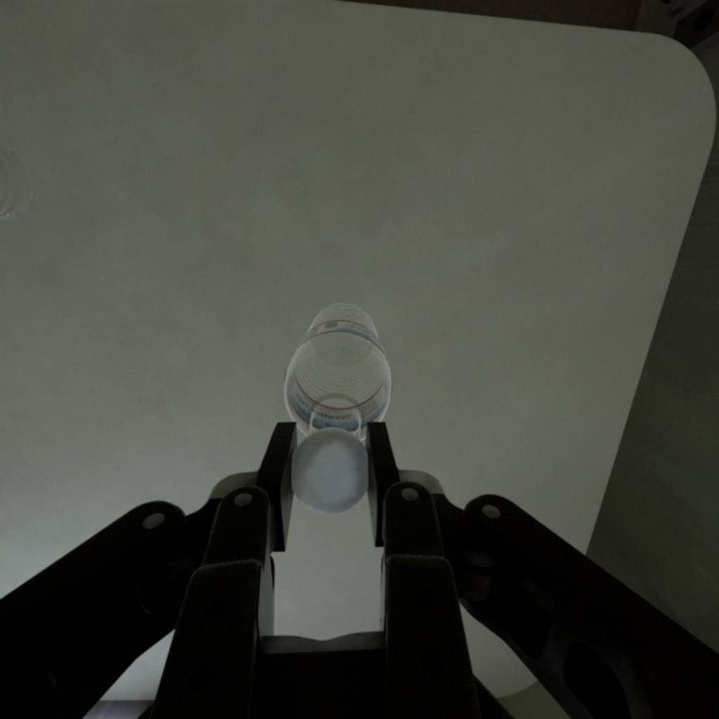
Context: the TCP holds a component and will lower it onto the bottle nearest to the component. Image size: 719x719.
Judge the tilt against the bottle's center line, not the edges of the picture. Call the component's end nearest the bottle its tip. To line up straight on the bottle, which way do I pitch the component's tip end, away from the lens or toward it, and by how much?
Toward the lens, 27°
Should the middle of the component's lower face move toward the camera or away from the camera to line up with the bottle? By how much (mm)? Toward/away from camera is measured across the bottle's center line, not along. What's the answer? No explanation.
Toward, 0.2 mm
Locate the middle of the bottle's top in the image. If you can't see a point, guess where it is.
(334, 432)
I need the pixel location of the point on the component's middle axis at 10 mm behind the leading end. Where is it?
(330, 471)
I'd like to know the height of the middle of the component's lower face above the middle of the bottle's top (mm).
25.0 mm
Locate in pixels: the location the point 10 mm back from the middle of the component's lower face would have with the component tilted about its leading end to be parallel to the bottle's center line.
(329, 484)
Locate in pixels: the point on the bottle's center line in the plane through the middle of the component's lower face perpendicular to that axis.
(332, 466)
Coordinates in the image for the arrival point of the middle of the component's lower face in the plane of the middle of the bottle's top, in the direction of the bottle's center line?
(333, 432)
